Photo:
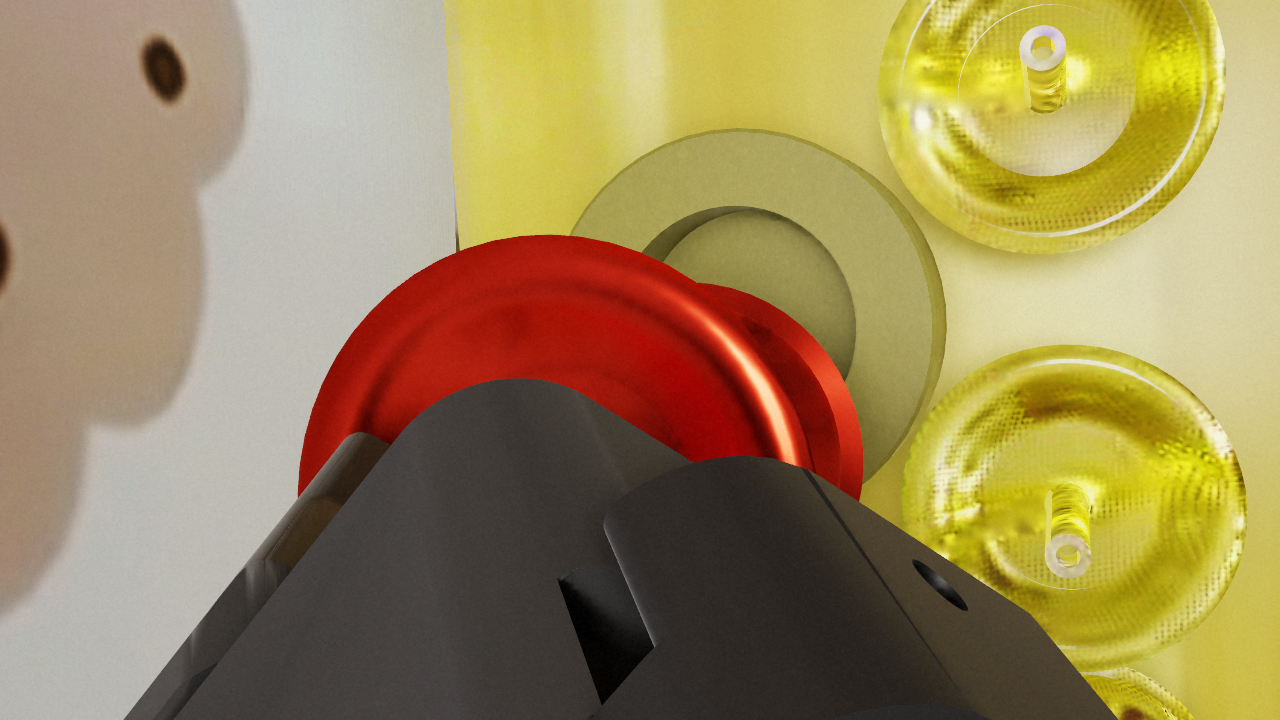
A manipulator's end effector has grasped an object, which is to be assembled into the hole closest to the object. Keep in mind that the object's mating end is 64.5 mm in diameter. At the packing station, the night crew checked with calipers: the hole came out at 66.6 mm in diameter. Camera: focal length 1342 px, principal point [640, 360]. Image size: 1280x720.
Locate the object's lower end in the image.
[689, 457]

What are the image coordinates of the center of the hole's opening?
[732, 329]

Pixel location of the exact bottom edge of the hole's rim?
[732, 451]

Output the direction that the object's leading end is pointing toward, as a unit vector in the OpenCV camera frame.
[0.29, -0.03, 0.96]

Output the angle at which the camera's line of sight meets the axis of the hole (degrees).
14

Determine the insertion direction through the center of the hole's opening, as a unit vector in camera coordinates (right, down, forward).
[0.30, -0.06, 0.95]

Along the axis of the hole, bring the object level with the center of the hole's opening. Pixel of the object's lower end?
[805, 401]

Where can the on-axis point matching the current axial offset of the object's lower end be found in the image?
[587, 353]

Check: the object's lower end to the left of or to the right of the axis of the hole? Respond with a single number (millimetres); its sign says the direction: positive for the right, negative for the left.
20

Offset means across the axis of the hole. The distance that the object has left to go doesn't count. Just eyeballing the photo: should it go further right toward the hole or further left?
It should go further left.

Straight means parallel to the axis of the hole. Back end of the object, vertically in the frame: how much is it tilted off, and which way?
2°, up

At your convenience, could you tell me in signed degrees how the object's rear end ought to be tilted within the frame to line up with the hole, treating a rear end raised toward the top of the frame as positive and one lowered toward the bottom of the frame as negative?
-2°

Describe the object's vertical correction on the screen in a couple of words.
Move it up

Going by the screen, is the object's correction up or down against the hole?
The correction is up on the screen.
